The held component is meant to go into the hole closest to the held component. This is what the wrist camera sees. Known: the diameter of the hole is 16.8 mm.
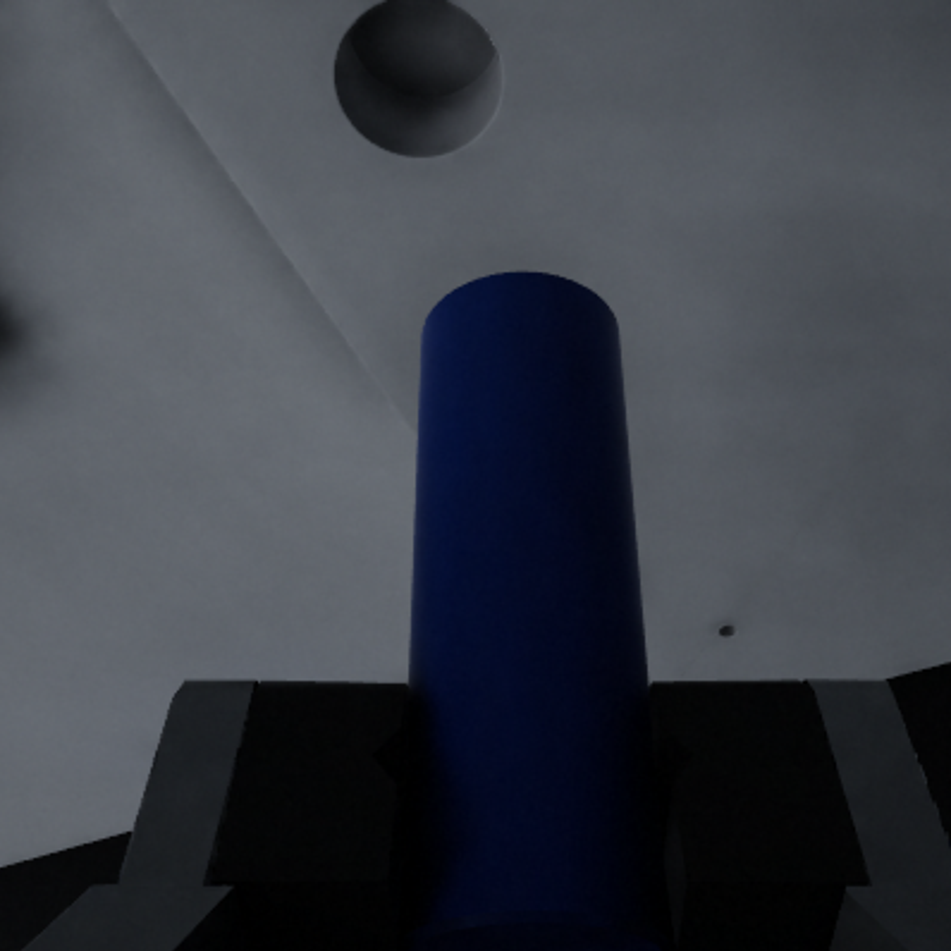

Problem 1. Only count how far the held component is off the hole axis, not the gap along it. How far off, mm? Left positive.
-10.0 mm
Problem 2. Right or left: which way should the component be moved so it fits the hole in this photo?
left
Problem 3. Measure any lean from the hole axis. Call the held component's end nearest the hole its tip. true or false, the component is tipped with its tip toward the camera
true
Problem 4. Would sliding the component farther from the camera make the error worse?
Yes
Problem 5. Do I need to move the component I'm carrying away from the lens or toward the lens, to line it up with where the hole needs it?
I need to move it toward the lens.
